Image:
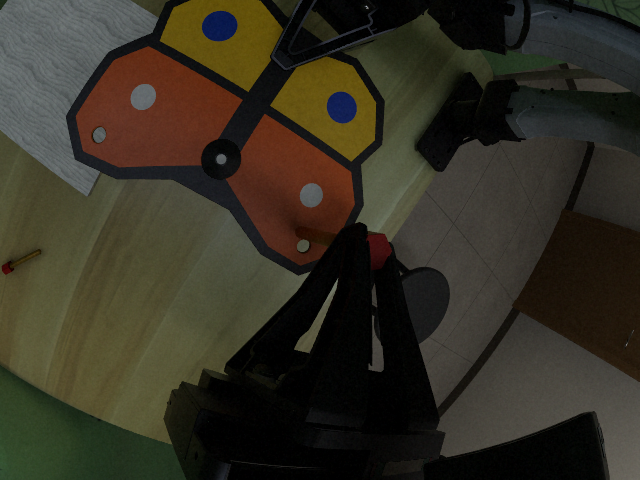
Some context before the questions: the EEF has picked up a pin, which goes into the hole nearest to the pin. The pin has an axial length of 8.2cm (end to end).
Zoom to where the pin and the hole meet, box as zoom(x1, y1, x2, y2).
zoom(260, 180, 360, 280)
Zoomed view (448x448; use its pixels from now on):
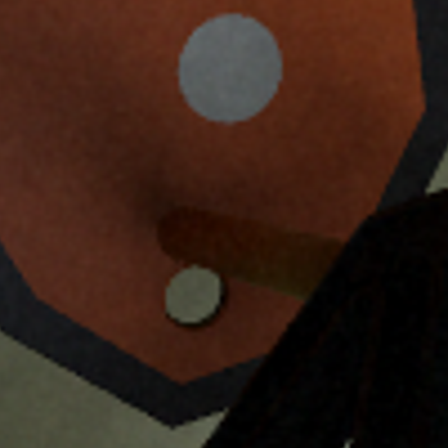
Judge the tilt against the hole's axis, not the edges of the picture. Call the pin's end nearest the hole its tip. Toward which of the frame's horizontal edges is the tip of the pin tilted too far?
Toward the bottom edge
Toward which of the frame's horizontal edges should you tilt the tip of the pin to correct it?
Toward the top edge
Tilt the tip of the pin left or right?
Right
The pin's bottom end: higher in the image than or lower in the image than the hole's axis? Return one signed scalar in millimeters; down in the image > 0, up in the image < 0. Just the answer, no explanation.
-11.6
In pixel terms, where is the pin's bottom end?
[179, 232]
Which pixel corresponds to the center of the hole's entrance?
[196, 297]
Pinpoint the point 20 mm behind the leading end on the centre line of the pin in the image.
[237, 247]
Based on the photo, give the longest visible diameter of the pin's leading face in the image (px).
55
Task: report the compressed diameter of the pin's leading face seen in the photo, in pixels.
50
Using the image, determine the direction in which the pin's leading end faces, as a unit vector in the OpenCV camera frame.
[-0.44, -0.13, 0.89]
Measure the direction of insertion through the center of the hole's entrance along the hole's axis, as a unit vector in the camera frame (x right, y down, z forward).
[-0.36, -0.28, 0.89]
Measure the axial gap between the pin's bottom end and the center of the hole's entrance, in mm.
3.7
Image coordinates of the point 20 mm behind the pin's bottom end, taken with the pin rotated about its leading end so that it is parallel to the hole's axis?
[224, 270]
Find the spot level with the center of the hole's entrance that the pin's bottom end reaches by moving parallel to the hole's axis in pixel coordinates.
[171, 225]
